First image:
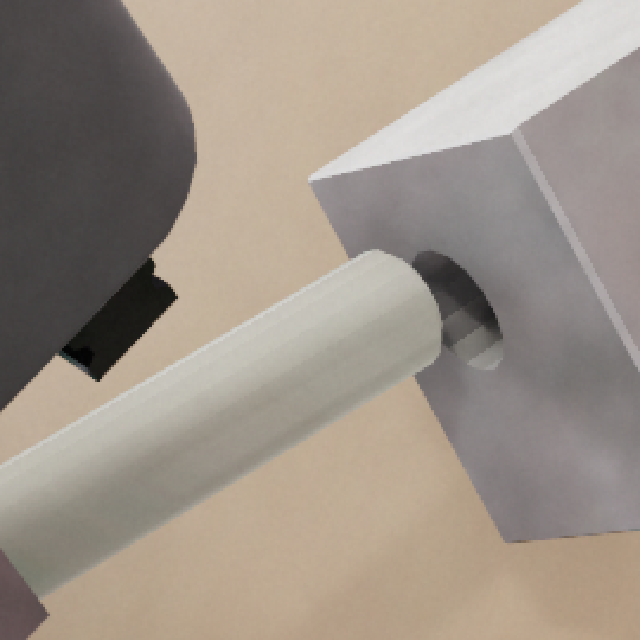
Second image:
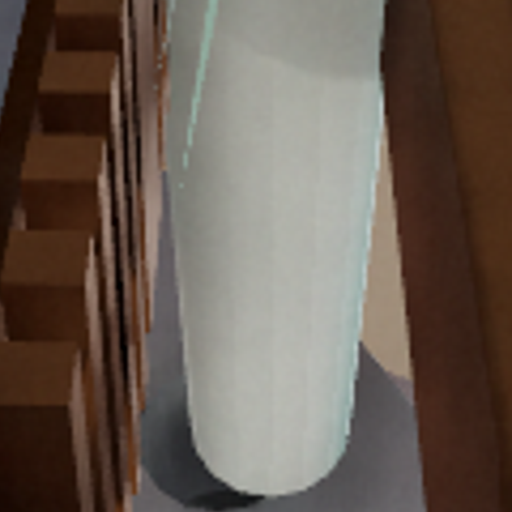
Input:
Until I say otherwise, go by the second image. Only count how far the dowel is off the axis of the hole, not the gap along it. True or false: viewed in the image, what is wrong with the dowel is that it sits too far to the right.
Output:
True
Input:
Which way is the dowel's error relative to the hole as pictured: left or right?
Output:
Right
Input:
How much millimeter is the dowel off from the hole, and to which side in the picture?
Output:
4 mm to the right
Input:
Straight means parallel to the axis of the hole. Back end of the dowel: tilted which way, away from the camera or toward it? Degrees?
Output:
Toward the camera, 3°
